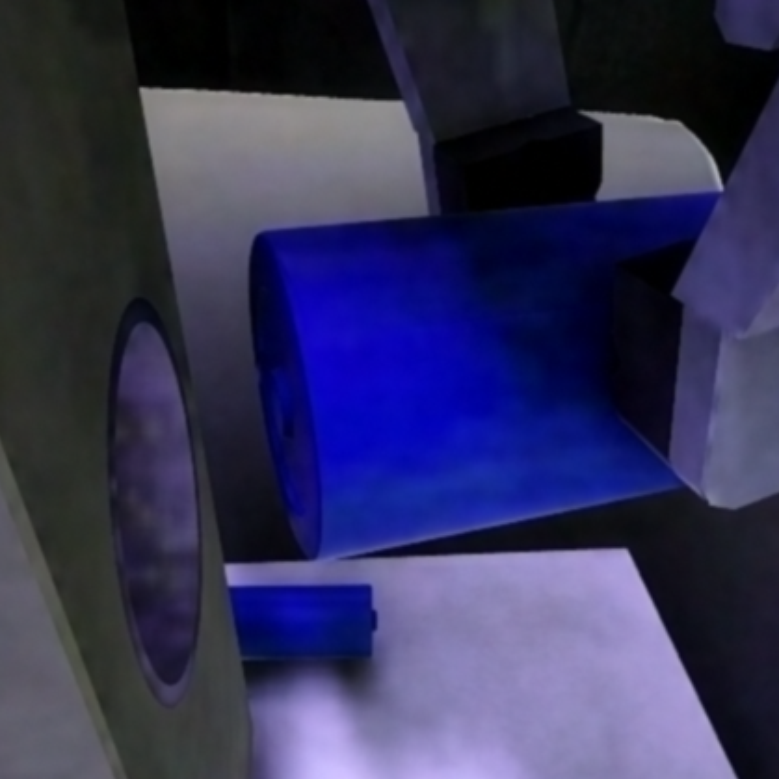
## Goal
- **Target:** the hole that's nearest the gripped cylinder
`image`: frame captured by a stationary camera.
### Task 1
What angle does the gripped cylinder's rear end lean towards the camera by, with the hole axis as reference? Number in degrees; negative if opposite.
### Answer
-11
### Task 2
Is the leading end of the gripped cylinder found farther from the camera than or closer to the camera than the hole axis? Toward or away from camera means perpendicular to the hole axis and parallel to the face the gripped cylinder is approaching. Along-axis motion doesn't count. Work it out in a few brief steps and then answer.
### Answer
Leading end at (276,406), hole at (166,506)
Gap along the axis ≈ 11.6 mm
Pushed straight in, it lands at (162,411)
Its miss has a component of 3.9 px farther from the camera
Scale that way ≈ 2.07 px/mm
Offset = 3.9 / 2.07 = 1.9 mm
Final answer: Farther
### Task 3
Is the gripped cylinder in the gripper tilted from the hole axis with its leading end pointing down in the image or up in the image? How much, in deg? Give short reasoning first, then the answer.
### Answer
Leading end at (276,406)
30 mm back along its center line: (537,367)
If it were straight, that would be at (559,393)
The difference has a component of 31.2 px up in the image
At about 9.23 px/mm, that's 31.2 / 9.23 = 3.4 mm
Its rear end leans asin(3.4 / 30) = 7° that way, so its leading end points down in the image
Final answer: 7° down
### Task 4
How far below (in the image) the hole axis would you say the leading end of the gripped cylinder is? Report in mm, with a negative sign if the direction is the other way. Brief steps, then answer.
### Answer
Leading end at (276,406), hole at (166,506)
Gap along the axis ≈ 11.6 mm
Pushed straight in, it lands at (162,411)
Its miss has a component of 95.4 px up in the image
Scale that way ≈ 9.91 px/mm
Offset = 95.4 / 9.91 = 9.6 mm
Final answer: -9.6
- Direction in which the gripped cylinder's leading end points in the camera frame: [-0.95, 0.19, -0.25]
